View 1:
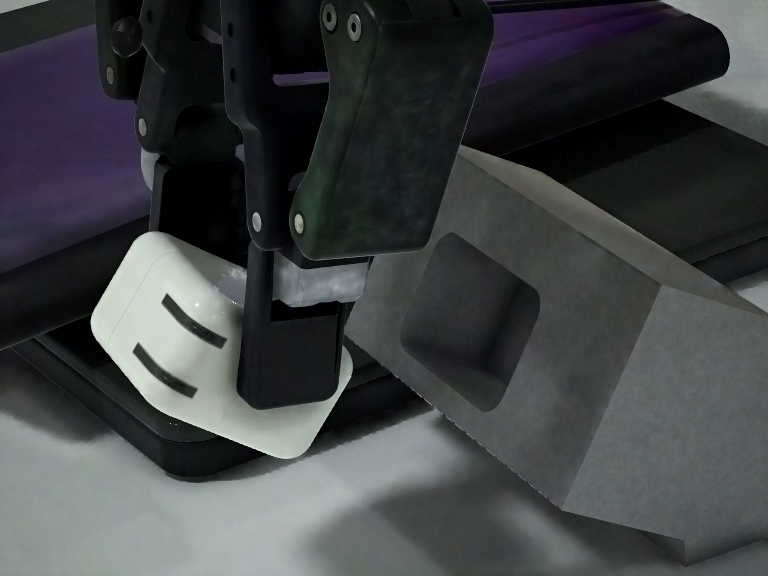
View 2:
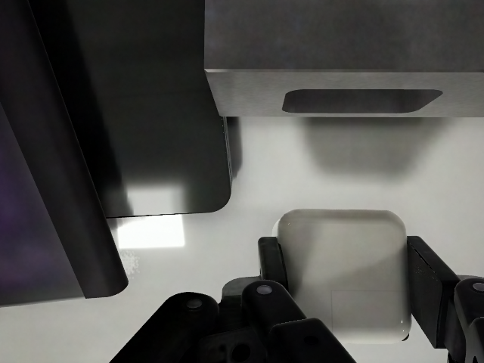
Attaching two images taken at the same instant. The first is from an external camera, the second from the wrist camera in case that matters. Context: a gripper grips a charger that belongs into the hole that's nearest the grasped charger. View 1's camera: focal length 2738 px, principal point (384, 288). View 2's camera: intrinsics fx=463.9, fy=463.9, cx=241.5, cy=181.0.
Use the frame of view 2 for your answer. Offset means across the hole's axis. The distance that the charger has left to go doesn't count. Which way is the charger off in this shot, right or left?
It's off to the left.

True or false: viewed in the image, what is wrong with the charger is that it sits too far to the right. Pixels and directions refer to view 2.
False

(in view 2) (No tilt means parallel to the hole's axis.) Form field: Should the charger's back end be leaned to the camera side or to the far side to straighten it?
The back end should be leaned 7° to the far side.

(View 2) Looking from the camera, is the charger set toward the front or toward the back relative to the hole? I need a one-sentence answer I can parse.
It is set toward the back.
